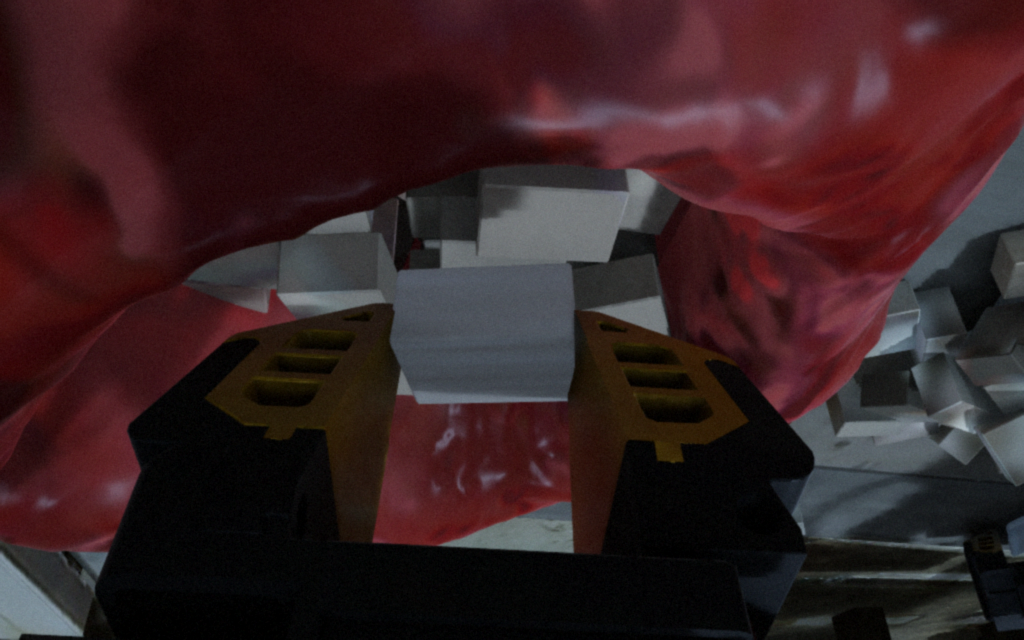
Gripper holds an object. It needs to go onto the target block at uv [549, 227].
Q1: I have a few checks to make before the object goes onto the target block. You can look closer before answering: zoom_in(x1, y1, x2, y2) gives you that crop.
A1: zoom_in(250, 20, 730, 500)
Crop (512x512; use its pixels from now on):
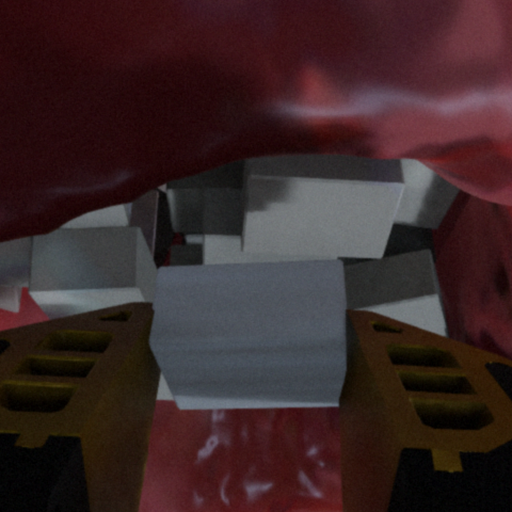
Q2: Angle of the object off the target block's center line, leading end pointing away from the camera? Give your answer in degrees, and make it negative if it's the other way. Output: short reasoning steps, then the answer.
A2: Leading end at [258, 301]
10 mm back along its center line: [255, 343]
If it were straight, that would be at [258, 342]
The difference has a component of 0.7 px away from the camera
At about 2.8 px/mm, that's 0.7 / 2.8 = 0.2 mm
Its tail end leans asin(0.2 / 10) = 1° that way, so its leading end points toward the camera
Final answer: -1
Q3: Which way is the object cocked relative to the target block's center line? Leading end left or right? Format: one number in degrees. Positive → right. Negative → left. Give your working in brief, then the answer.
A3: Leading end at [258, 301]
10 mm back along its center line: [255, 343]
If it were straight, that would be at [258, 342]
The difference has a component of 3.0 px left
At about 5.1 px/mm, that's 3.0 / 5.1 = 0.6 mm
Its tail end leans asin(0.6 / 10) = 3° that way, so its leading end points right
Final answer: 3
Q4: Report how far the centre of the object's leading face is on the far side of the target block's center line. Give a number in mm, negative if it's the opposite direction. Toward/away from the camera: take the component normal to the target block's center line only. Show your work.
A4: Leading end at [258, 301], target block at [319, 221]
Gap along the axis ≈ 32.0 mm
Pushed straight on, it lands at [257, 185]
Its miss has a component of 37.8 px toward the camera
Scale that way ≈ 2.96 px/mm
Offset = 37.8 / 2.96 = 12.8 mm
Final answer: -12.8
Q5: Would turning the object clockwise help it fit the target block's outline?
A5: Yes.
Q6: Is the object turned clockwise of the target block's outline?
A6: No.
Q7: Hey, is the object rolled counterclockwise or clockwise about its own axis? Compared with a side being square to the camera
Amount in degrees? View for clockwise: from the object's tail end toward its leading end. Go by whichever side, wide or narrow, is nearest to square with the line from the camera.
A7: Counterclockwise, 10°
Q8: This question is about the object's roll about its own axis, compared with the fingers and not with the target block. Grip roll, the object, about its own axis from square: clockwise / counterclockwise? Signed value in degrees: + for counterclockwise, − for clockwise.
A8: 9
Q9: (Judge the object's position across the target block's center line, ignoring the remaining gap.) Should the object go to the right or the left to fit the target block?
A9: It should go to the right.
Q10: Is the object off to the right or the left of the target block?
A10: It's off to the left.
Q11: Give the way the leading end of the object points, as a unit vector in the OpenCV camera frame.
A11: [0.04, -0.84, 0.55]
